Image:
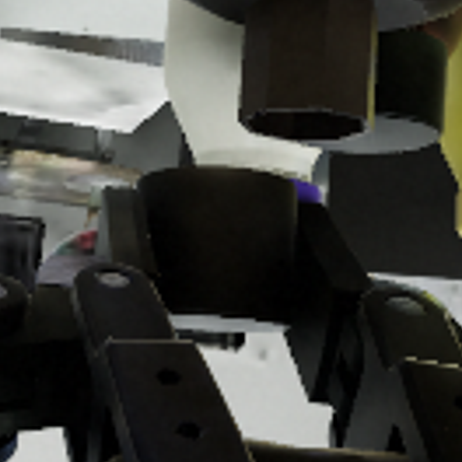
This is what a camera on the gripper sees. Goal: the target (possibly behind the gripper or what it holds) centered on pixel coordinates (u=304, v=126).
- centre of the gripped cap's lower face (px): [214, 185]
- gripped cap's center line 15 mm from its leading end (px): [211, 262]
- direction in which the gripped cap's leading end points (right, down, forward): [0.09, -0.97, 0.24]
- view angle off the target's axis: 75 degrees
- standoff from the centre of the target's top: 13.1 mm
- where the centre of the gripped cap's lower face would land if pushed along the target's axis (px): [219, 120]
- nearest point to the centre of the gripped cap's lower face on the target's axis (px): [300, 193]
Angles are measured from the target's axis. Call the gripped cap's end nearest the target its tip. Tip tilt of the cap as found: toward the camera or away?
As found, the tip is tilted 3° away from the camera.
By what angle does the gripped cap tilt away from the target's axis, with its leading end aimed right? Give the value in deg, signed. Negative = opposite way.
-2
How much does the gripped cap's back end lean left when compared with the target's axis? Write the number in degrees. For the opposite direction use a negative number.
-2
